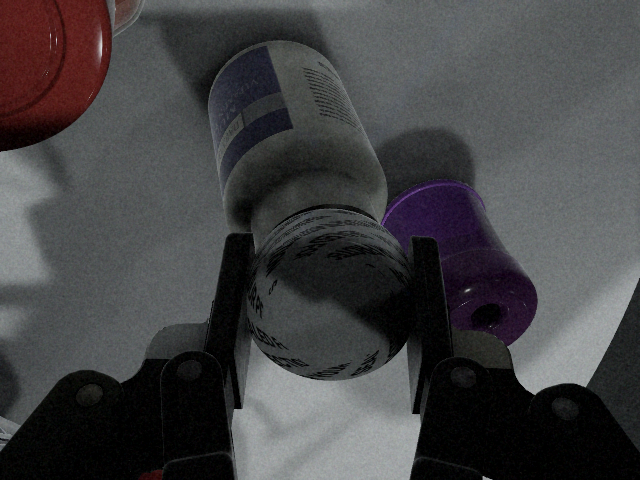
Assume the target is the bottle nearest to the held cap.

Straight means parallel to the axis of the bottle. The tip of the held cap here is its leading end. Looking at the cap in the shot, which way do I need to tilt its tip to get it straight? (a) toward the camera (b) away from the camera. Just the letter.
a
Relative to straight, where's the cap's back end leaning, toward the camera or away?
It's leaning toward the camera.
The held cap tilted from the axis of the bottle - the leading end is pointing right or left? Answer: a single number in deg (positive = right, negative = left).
10
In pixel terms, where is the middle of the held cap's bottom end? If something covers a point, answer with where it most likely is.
[330, 278]
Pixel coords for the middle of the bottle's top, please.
[323, 255]
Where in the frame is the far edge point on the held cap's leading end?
[346, 341]
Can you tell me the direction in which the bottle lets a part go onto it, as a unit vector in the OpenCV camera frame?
[-0.20, -0.64, 0.75]
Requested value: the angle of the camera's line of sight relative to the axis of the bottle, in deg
43°
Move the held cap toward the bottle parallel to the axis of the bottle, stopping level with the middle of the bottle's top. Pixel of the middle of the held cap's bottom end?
[324, 256]
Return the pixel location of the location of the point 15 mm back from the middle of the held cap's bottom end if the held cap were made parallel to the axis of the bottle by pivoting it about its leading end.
[344, 321]
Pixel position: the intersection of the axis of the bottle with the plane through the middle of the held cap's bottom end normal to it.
[329, 277]
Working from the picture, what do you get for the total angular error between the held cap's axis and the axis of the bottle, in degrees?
19°
